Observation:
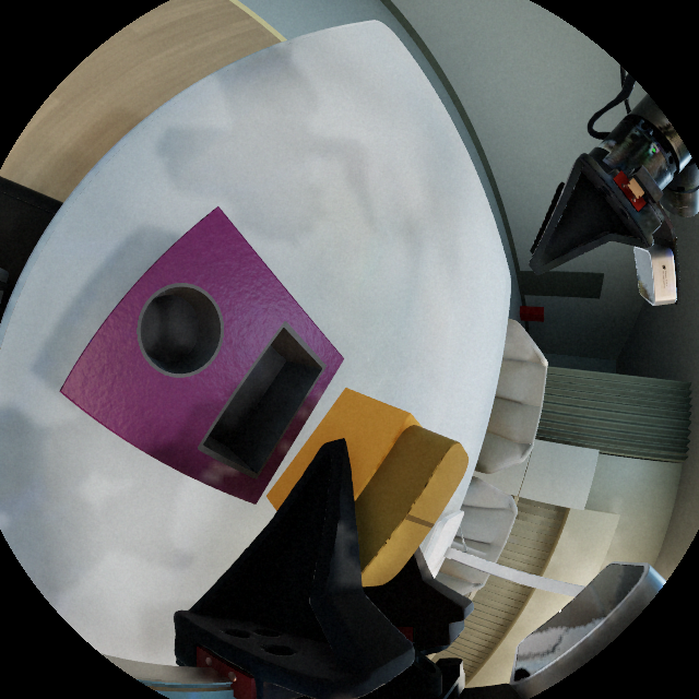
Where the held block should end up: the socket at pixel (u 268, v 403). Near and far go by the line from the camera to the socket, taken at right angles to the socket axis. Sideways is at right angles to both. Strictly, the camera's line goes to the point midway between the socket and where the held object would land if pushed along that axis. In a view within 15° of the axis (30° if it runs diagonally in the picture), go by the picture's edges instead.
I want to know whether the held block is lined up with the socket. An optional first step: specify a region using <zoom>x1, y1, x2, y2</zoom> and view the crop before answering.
<zoom>110, 170, 500, 560</zoom>
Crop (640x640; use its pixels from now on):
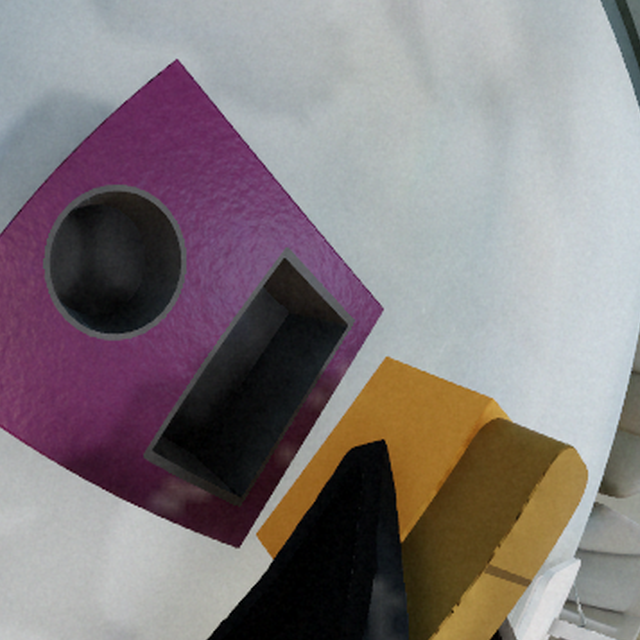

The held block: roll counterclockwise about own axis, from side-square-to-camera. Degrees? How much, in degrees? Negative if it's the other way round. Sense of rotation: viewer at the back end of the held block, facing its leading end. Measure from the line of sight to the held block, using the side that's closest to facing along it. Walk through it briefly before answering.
Across its leading end, its midline runs from (293, 550) to (414, 383)
Square to the camera, that would run from (288, 548) to (418, 387)
So it's rolled about 4° counterclockwise
=> +4

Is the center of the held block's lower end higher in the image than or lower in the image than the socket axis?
Lower

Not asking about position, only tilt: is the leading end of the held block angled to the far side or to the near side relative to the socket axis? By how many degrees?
5 degrees to the far side

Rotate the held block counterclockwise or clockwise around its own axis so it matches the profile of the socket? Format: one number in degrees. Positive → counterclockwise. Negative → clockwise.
0

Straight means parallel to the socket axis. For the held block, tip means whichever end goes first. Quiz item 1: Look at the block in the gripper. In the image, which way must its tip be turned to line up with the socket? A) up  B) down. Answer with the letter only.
B

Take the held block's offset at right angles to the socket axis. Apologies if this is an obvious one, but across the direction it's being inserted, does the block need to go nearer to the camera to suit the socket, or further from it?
nearer
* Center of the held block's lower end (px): (354, 468)
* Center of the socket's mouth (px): (259, 382)
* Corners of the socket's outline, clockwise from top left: (284, 256), (348, 325), (241, 498), (151, 450)
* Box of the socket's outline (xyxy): [151, 256, 348, 498]
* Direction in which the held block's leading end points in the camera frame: [-0.62, -0.14, 0.77]
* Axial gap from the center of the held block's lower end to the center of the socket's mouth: 20.6 mm
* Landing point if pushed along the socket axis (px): (311, 445)
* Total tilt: 9 degrees
